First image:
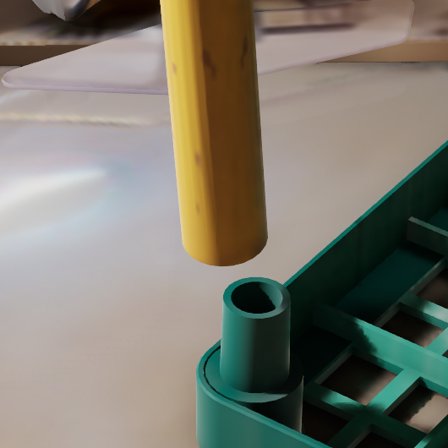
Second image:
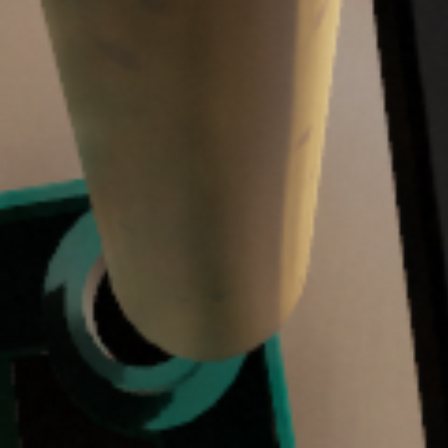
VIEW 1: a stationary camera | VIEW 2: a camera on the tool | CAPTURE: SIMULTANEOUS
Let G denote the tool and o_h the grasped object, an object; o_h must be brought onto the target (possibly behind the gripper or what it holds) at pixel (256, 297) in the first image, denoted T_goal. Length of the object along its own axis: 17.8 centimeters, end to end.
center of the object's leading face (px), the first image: [225, 237]
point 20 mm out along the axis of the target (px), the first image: [258, 228]
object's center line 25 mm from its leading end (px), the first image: [218, 153]
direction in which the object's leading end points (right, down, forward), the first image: [0.02, 0.72, 0.69]
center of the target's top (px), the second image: [141, 300]
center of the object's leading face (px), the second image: [206, 246]
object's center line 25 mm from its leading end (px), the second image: [203, 192]
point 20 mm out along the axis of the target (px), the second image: [136, 291]
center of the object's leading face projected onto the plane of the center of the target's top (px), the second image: [207, 255]
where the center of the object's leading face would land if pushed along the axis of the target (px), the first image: [223, 292]

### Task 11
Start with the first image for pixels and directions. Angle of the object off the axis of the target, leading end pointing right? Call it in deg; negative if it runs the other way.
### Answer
4

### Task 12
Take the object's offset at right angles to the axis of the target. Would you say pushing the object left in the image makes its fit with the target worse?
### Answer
Yes

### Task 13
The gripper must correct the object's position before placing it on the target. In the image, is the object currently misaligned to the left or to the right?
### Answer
To the left

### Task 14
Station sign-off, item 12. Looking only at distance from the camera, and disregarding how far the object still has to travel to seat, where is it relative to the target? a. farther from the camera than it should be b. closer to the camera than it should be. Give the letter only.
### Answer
a

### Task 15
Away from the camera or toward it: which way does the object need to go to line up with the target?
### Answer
toward

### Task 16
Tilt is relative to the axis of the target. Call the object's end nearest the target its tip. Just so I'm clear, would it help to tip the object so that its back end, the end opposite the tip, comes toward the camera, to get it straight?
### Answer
No

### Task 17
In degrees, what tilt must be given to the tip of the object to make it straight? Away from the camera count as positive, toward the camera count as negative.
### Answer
-5°
